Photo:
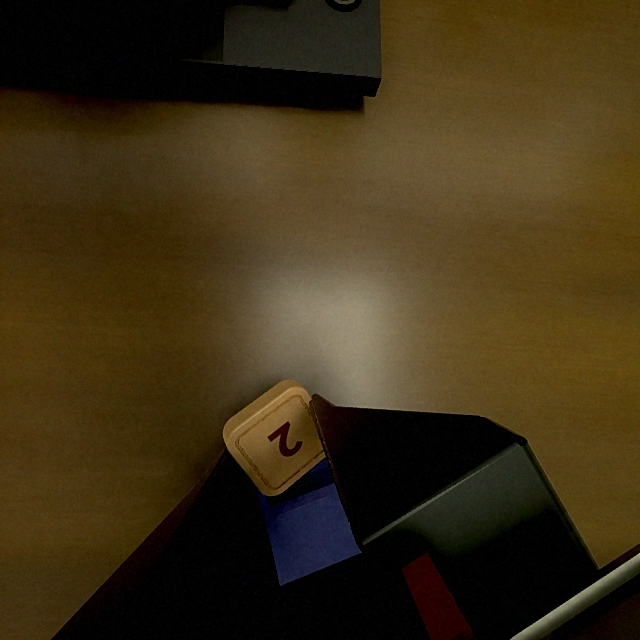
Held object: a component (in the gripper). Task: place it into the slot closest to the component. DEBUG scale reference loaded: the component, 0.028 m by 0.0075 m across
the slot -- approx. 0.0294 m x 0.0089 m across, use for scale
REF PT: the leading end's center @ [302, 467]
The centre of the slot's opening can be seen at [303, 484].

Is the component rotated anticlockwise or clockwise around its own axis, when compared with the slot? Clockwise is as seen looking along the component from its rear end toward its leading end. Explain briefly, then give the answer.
Across its leading end, its midline runs from [271, 493] to [331, 442]
Matched to the slot, that would run from [269, 487] to [334, 447]
So it's rolled about 13° anticlockwise
Final answer: anticlockwise
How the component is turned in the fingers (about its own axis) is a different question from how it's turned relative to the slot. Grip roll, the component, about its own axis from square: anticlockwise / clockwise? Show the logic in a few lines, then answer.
Across its leading end, its midline runs from [271, 493] to [331, 442]
Square in the fingers, that would run from [269, 487] to [334, 447]
So it's rolled about 13° anticlockwise
Final answer: anticlockwise
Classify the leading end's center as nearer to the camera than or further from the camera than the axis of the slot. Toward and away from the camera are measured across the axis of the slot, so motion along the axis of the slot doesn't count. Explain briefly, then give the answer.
Leading end at [302, 467], slot at [303, 484]
Gap along the axis ≈ 13.9 mm
Pushed straight in, it lands at [312, 500]
Its miss has a component of 17.7 px nearer to the camera
Scale that way ≈ 2.1 px/mm
Offset = 17.7 / 2.1 = 8.4 mm
Final answer: nearer
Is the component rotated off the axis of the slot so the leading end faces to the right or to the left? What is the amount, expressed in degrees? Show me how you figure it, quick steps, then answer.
Leading end at [302, 467]
20 mm back along its center line: [271, 423]
If it were straight, that would be at [285, 415]
The difference has a component of 15.9 px to the left
At about 3.32 px/mm, that's 15.9 / 3.32 = 4.8 mm
Its rear end leans asin(4.8 / 20) = 14° that way, so its leading end points to the right
Final answer: right, 14°
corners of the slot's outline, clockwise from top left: [263, 490], [338, 462], [345, 478], [264, 509]
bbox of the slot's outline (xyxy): [263, 462, 345, 509]
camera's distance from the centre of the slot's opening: 14.0 cm
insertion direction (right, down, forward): [0.24, 0.92, 0.30]
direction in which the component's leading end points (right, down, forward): [0.45, 0.82, 0.35]
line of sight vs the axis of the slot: 49°
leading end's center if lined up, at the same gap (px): [293, 453]
